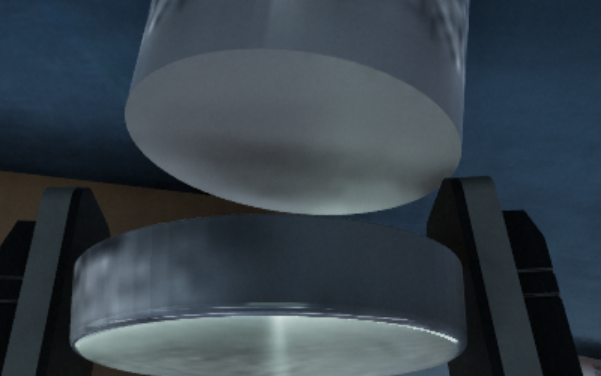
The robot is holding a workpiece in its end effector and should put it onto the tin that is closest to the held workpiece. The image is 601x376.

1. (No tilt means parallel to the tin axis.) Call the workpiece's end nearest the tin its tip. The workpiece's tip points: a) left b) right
a

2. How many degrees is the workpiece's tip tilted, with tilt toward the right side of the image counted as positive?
-9°

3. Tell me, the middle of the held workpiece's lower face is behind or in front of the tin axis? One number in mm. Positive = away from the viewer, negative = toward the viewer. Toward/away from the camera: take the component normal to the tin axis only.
-0.1
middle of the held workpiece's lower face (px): (264, 282)
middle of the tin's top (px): (287, 149)
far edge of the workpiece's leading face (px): (258, 323)
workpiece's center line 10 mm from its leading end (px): (265, 343)
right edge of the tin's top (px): (455, 173)
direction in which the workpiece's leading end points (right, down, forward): [0.01, -0.94, 0.35]
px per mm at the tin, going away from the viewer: 2.6
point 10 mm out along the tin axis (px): (279, 201)
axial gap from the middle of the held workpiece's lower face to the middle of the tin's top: 24.7 mm
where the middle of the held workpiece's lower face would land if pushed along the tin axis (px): (284, 148)
